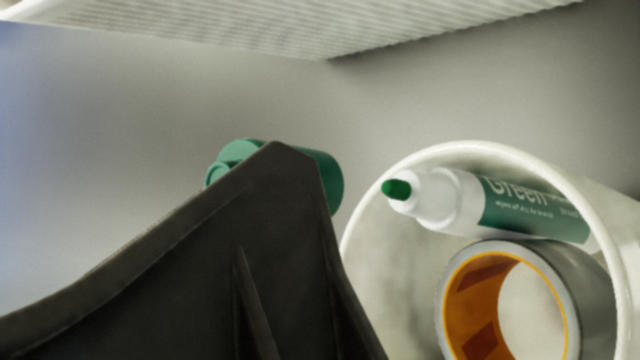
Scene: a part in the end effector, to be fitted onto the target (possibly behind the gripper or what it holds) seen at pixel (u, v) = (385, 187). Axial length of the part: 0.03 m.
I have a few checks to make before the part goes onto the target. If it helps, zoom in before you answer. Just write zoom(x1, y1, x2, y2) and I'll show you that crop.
zoom(300, 100, 480, 280)
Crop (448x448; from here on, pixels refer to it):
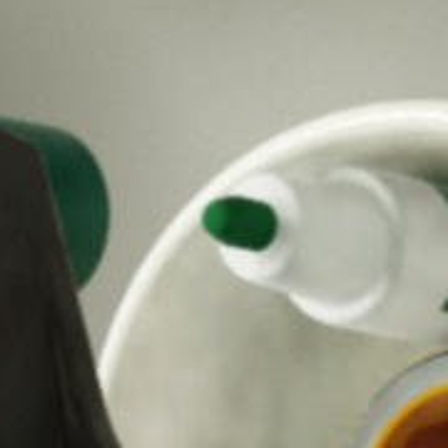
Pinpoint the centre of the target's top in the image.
(213, 218)
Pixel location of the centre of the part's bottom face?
(43, 217)
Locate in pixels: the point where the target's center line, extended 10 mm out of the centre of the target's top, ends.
(148, 213)
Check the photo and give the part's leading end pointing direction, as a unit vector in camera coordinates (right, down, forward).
[0.66, 0.04, 0.75]
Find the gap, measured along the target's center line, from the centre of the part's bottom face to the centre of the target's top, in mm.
18
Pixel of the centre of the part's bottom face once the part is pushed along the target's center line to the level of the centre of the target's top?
(163, 224)
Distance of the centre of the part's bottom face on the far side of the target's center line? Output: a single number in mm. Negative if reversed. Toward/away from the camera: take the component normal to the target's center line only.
+6
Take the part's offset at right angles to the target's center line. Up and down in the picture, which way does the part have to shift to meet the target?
Up
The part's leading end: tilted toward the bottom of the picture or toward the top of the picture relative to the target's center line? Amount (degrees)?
1° up
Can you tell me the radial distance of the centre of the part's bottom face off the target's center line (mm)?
6
